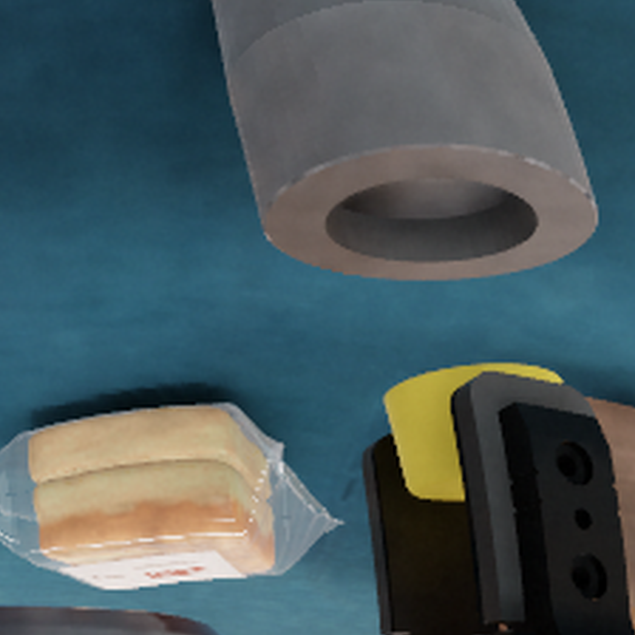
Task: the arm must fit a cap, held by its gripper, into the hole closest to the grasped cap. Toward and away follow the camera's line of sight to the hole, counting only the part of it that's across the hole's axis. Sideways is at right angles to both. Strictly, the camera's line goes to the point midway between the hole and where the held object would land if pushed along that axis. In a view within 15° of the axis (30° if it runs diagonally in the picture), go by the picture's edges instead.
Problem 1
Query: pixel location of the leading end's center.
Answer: [472, 389]

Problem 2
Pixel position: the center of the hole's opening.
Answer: [431, 224]

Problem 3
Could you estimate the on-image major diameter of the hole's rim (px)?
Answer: 213 px

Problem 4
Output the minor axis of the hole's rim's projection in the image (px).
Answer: 84 px

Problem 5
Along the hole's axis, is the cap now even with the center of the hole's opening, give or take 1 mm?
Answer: no

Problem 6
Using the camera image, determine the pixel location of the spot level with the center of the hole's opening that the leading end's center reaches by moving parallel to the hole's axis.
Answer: [439, 225]

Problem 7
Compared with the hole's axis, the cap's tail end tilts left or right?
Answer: right

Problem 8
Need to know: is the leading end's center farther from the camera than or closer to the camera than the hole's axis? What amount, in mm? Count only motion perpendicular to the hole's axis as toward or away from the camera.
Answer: farther, 0.9 mm

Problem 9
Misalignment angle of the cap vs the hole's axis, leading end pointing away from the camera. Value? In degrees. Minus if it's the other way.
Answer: 0.3

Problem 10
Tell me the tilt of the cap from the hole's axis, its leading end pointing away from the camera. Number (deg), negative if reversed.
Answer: 0.3

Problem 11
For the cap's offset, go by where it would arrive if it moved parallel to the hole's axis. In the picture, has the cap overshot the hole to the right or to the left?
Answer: It has overshot to the right.

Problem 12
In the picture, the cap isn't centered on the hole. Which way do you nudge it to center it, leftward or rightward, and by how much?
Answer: Leftward, 1.3 mm
